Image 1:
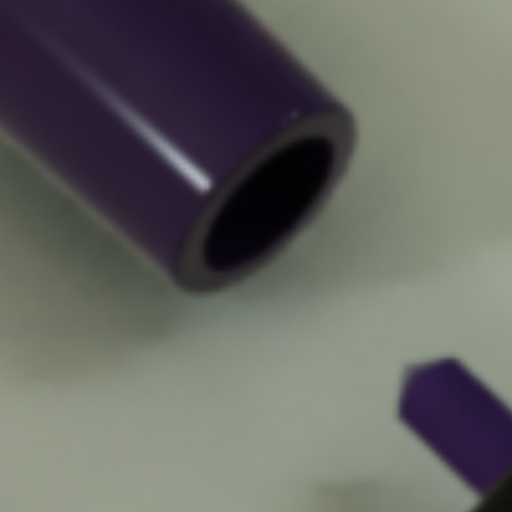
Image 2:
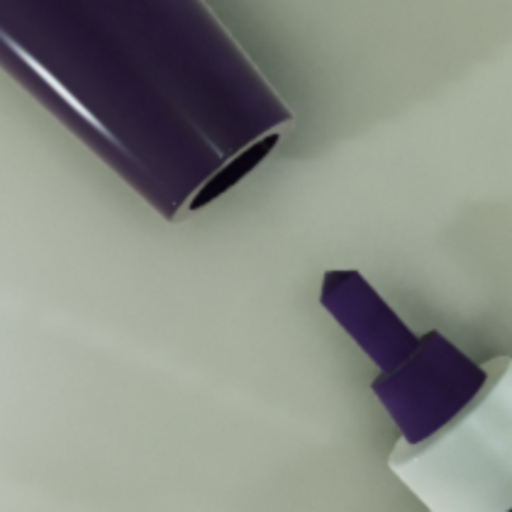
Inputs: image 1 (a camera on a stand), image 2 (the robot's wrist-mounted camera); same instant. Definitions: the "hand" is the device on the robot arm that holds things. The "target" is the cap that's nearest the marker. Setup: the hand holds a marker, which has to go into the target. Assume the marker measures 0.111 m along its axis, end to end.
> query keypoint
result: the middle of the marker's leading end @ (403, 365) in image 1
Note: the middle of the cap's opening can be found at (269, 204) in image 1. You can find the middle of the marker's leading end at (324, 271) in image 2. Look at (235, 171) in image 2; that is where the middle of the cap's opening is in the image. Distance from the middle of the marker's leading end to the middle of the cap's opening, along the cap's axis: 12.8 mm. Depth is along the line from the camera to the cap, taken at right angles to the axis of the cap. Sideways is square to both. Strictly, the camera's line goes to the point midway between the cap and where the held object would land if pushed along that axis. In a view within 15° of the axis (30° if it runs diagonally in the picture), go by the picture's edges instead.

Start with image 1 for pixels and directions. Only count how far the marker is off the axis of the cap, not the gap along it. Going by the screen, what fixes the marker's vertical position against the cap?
Bring it higher
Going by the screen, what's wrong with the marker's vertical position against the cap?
It's low
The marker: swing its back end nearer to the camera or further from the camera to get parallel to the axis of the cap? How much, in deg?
1° further
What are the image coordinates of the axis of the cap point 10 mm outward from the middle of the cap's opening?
(385, 312)
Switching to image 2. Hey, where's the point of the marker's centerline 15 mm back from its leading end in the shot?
(422, 379)
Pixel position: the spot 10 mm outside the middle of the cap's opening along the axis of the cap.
(306, 248)
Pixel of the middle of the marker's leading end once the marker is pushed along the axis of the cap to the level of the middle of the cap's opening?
(235, 175)
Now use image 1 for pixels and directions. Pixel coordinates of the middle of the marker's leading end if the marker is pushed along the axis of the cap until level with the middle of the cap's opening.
(254, 224)
